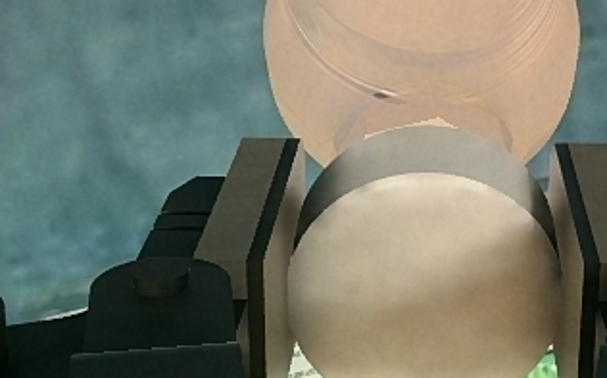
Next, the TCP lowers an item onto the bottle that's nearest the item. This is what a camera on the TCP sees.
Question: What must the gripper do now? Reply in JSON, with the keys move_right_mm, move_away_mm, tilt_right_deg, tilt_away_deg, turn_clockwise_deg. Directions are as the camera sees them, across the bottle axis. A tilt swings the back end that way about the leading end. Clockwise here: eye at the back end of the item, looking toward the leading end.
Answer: {"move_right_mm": -0.1, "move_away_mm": 5.4, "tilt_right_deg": 1, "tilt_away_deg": 2, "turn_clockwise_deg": 0}
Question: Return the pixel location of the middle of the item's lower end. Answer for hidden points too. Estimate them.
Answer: [426, 244]
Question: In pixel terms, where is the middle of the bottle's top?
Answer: [425, 203]
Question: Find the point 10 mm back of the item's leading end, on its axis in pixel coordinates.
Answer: [426, 285]
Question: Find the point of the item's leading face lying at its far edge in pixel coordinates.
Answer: [427, 355]
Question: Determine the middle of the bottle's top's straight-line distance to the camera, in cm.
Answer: 19.1 cm
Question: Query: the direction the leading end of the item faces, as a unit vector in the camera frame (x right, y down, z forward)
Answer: [-0.08, -0.39, 0.92]
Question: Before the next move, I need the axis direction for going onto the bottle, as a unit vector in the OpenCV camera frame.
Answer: [-0.09, -0.42, 0.90]
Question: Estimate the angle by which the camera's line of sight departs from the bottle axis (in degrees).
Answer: 27 degrees
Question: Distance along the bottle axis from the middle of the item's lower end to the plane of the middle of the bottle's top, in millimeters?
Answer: 21 mm
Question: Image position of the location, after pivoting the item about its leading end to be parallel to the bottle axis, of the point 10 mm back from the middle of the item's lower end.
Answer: [427, 287]
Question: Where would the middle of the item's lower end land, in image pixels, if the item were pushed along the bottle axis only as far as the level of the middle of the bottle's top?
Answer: [425, 167]
